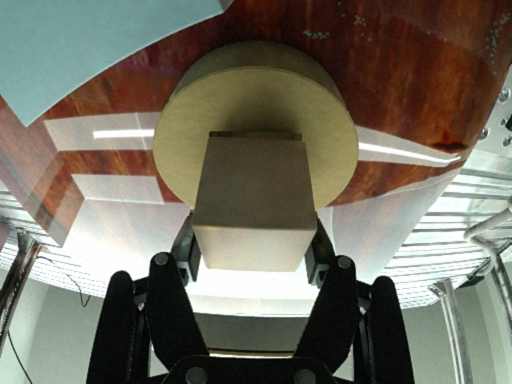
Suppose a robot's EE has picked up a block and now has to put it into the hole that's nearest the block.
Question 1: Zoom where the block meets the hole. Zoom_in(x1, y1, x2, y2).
zoom_in(210, 60, 420, 270)
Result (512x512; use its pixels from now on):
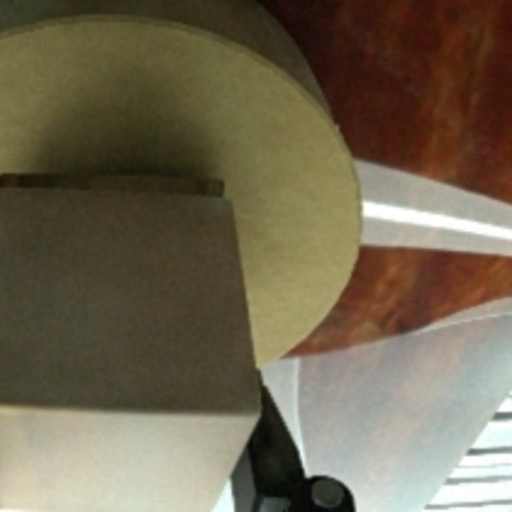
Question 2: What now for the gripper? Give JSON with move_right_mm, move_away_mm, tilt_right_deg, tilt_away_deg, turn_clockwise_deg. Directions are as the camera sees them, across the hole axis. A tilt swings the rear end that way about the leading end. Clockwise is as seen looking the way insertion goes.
{"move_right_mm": -0.2, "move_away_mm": 3.4, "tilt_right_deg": -1, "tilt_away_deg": -4, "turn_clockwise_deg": -2}
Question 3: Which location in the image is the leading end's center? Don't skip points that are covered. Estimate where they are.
(109, 267)
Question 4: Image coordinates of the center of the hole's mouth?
(109, 259)
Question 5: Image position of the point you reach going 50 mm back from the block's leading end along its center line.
(105, 436)
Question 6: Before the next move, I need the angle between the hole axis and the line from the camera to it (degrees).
43°
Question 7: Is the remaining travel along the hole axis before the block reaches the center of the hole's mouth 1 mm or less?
No
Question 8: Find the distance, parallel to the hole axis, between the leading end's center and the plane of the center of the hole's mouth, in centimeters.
0.70 cm
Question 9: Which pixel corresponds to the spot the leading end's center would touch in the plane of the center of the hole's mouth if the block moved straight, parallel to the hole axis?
(110, 250)
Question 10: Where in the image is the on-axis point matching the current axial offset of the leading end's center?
(108, 276)
